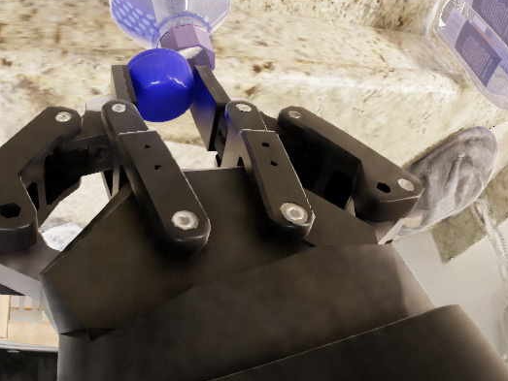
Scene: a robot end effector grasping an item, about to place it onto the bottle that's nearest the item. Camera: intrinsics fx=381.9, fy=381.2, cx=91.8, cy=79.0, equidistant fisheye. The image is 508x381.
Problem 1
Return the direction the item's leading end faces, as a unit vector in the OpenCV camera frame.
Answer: [-0.01, -0.69, 0.72]
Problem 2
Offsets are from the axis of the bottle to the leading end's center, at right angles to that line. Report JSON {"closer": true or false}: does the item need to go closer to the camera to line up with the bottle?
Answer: {"closer": false}
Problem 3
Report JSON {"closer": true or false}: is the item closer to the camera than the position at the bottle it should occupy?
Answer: {"closer": true}
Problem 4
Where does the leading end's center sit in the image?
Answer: (156, 72)
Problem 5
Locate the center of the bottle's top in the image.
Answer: (190, 65)
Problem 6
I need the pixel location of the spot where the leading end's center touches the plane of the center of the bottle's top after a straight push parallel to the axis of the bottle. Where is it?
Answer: (154, 65)
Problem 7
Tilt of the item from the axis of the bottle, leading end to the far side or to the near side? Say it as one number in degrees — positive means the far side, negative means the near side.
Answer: 0
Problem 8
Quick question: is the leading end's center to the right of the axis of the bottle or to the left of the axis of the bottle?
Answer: Left
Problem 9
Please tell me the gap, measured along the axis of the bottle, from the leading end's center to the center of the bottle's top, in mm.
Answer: 4.9 mm
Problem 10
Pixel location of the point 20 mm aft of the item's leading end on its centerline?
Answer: (162, 103)
